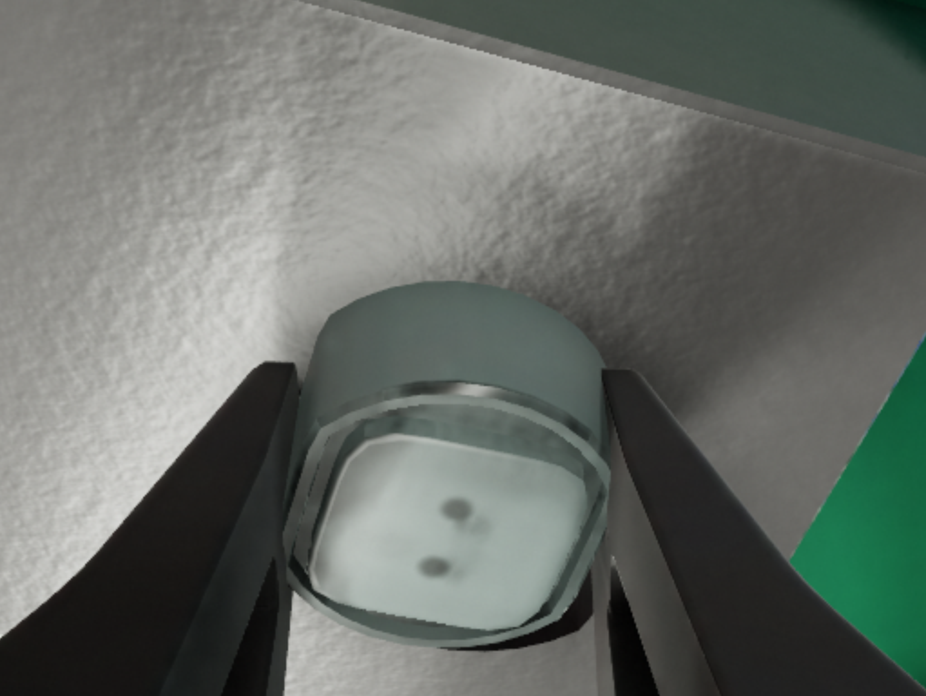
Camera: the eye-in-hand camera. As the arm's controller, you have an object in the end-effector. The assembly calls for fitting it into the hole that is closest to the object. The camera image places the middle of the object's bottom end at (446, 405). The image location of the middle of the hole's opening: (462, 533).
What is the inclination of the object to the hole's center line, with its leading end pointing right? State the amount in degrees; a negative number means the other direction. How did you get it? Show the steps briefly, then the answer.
Leading end at (446, 405)
10 mm back along its center line: (445, 498)
If it were straight, that would be at (436, 499)
The difference has a component of 8.4 px right
At about 13.02 px/mm, that's 8.4 / 13.02 = 0.6 mm
Its rear end leans asin(0.6 / 10) = 3° that way, so its leading end points left
=> -3
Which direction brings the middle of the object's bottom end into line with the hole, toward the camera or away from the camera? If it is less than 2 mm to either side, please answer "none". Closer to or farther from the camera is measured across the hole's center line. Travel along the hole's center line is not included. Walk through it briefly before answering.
Leading end at (446, 405), hole at (462, 533)
Gap along the axis ≈ 0.7 mm
Pushed straight in, it lands at (447, 398)
Its miss has a component of 132.5 px toward the camera
Scale that way ≈ 8.2 px/mm
Offset = 132.5 / 8.2 = 16.2 mm
=> away
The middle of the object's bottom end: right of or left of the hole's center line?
left
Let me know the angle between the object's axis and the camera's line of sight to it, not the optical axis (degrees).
44°
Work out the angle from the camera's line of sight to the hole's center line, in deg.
50°
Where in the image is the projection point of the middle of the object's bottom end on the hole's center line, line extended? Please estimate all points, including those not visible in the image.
(462, 540)
